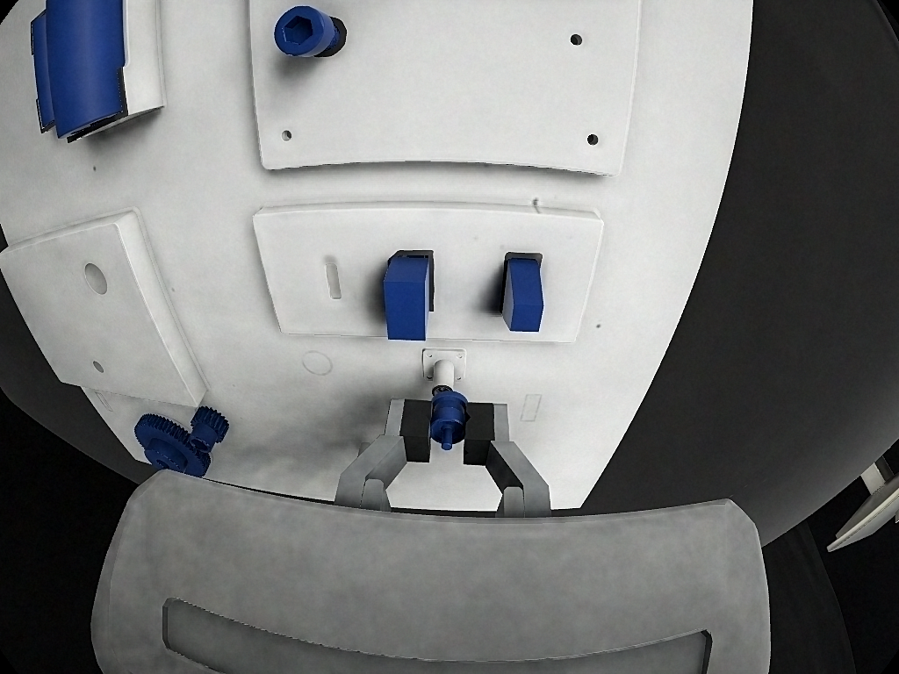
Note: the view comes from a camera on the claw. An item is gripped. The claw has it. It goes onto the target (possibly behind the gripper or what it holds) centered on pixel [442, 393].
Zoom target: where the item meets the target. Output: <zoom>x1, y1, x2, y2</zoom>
<zoom>380, 370, 490, 480</zoom>
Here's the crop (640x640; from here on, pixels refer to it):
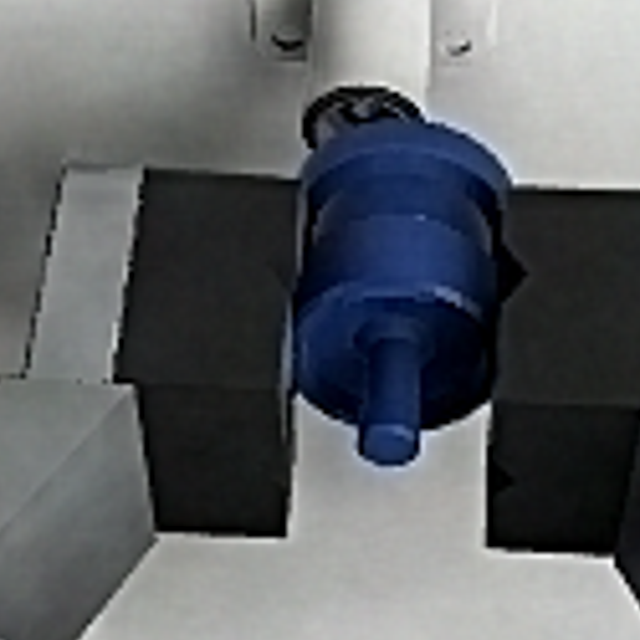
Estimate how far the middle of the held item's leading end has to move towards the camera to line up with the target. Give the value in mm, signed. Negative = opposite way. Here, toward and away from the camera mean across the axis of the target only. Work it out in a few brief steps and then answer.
Leading end at (404, 200), target at (363, 134)
Gap along the axis ≈ 5.9 mm
Pushed straight on, it lands at (406, 134)
Its miss has a component of 1.8 px towards the camera
Scale that way ≈ 10.18 px/mm
Offset = 1.8 / 10.18 = 0.2 mm
Final answer: -0.2
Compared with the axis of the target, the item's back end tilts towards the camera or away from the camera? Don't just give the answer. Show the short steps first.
If it were straight, the item would be seen about 48° from end-on
It's seen about 41° from end-on
Its back end leans 48 - 41 = 7° towards the camera, so its leading end points away from the camera
Final answer: Towards
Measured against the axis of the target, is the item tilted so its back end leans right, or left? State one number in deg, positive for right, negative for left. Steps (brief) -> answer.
Leading end at (404, 200)
20 mm back along its center line: (389, 423)
If it were straight, that would be at (395, 450)
The difference has a component of 7.3 px left
At about 17.05 px/mm, that's 7.3 / 17.05 = 0.4 mm
Its back end leans asin(0.4 / 20) = 1° that way, so its leading end points right
Final answer: -1
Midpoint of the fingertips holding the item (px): (402, 220)
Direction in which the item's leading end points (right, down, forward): [0.04, -0.51, 0.86]
